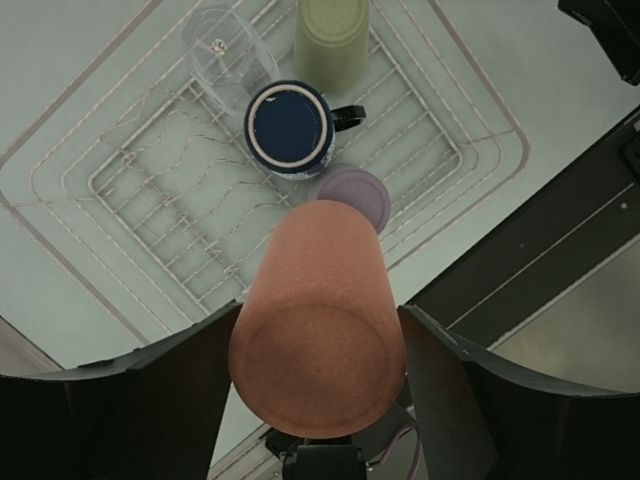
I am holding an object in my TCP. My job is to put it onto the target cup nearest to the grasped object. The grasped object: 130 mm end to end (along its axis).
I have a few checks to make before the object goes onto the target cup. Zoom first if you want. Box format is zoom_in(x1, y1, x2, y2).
zoom_in(110, 100, 460, 450)
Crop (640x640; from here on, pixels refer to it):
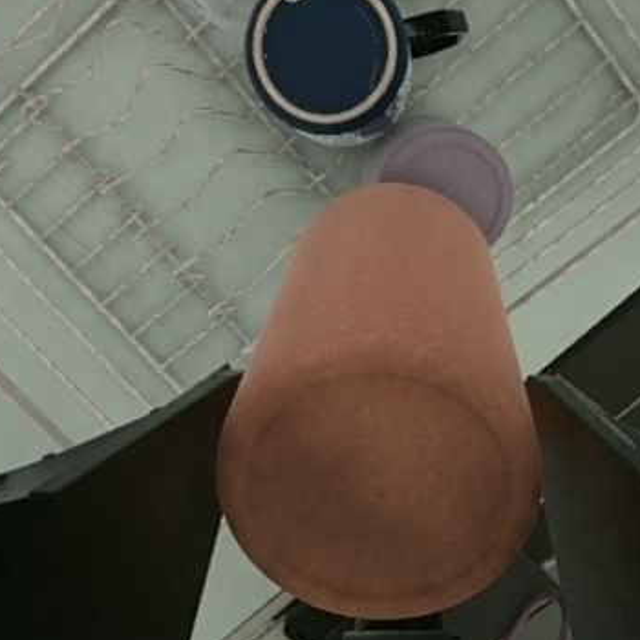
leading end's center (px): [391, 285]
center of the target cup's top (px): [445, 199]
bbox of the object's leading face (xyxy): [289, 183, 494, 377]
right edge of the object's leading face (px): [494, 286]
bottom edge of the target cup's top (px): [444, 266]
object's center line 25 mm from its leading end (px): [389, 305]

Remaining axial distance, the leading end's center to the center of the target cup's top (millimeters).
Hard to tell from nearly end-on: about 0 to 19 mm. A look from the side would help.
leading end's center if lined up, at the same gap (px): [448, 202]
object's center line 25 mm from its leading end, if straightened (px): [391, 301]
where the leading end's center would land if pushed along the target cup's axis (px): [391, 278]

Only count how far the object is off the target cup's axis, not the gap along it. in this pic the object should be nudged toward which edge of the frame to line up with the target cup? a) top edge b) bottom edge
a

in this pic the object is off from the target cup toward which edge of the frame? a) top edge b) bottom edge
b

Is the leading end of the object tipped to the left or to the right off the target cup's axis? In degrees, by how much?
1.3 degrees right

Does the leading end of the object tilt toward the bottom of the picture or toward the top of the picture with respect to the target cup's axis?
up

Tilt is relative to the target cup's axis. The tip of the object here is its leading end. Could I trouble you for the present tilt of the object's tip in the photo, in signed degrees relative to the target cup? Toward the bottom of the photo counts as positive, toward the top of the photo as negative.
-4.2°
